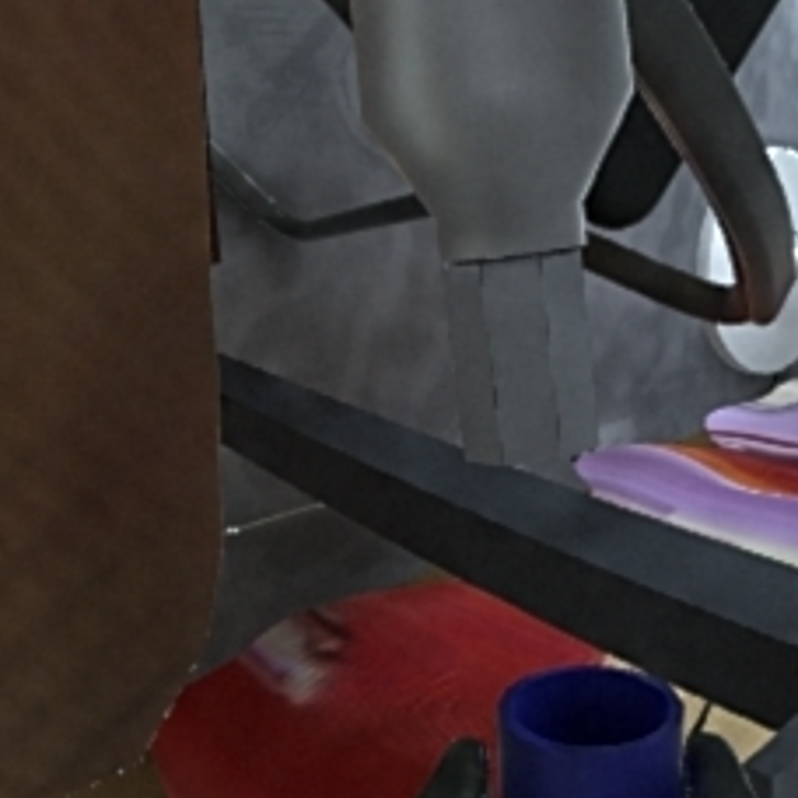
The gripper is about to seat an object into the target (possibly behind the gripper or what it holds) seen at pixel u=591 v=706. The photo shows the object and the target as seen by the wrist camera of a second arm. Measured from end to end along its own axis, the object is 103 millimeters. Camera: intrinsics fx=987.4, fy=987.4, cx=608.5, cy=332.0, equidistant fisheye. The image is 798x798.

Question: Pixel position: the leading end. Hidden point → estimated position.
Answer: [532, 447]
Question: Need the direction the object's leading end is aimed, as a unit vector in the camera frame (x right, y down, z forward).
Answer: [0.10, 0.99, 0.12]
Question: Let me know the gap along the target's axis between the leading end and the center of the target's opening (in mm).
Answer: 24 mm
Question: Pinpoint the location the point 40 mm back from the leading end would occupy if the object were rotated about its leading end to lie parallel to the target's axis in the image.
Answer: [538, 27]
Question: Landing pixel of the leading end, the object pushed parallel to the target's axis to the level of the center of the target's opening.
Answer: [532, 667]
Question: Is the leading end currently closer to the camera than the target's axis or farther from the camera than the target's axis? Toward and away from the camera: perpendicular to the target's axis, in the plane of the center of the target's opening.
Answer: farther
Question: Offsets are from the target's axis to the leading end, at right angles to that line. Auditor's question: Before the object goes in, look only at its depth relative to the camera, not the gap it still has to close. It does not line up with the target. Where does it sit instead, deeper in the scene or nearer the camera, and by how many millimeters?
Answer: Deeper in the scene, 8 mm
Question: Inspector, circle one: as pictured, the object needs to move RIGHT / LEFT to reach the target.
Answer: Right
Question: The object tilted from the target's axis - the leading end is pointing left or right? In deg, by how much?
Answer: right, 7°
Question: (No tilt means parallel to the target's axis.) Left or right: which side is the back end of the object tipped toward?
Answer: Left
